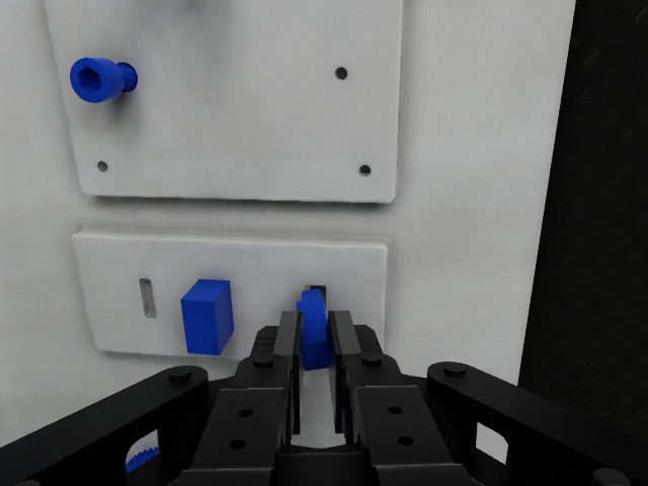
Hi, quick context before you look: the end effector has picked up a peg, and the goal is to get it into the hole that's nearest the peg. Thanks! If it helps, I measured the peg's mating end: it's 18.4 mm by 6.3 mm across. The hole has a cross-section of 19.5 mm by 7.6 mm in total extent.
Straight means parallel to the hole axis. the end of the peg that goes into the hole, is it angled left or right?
left
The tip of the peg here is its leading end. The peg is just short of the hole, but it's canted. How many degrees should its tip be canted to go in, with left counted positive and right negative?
-9°
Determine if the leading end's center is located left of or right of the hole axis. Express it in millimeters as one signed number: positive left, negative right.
0.0
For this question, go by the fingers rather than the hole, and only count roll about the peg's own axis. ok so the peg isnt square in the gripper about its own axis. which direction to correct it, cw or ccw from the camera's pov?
cw
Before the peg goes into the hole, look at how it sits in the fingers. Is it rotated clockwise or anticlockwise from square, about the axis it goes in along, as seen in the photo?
It's rotated anticlockwise from square.
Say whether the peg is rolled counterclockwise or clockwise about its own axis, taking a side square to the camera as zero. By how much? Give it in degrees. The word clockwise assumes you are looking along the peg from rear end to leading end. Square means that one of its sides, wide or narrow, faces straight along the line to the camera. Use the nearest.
counterclockwise, 9 deg
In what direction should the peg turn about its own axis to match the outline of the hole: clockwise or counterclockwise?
clockwise
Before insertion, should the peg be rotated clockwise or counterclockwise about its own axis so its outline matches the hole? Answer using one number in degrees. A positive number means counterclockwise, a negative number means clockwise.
-9
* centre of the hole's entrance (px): (315, 309)
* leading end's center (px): (315, 312)
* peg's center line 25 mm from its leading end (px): (315, 353)
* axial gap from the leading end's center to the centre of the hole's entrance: 2.3 mm
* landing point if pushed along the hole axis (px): (316, 309)
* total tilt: 10 deg
